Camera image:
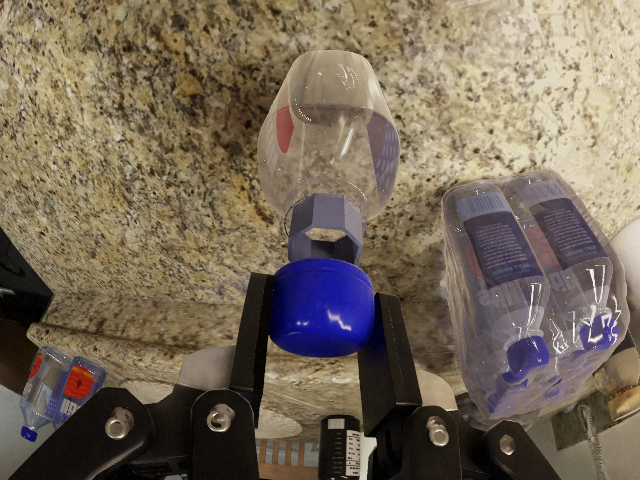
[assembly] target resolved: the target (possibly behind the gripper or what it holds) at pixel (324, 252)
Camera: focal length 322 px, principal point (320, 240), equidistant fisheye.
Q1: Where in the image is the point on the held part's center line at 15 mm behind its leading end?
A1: (319, 328)
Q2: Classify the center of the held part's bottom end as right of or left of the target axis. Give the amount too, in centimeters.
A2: 0.03 cm left
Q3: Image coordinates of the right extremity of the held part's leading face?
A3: (371, 285)
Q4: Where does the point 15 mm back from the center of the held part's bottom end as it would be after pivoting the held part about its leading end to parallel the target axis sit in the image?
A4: (319, 325)
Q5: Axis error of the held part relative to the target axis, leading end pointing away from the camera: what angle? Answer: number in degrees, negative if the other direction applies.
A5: -8
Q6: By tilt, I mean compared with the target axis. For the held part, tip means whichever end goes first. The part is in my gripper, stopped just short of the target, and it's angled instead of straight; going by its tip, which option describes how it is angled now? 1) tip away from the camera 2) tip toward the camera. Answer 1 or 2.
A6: 2
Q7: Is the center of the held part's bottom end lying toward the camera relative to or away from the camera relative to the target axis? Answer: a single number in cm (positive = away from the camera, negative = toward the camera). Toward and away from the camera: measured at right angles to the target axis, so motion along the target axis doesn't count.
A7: -0.01
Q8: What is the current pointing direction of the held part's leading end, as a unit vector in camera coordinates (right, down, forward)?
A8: [0.05, -0.80, 0.60]
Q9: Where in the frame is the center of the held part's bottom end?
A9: (321, 283)
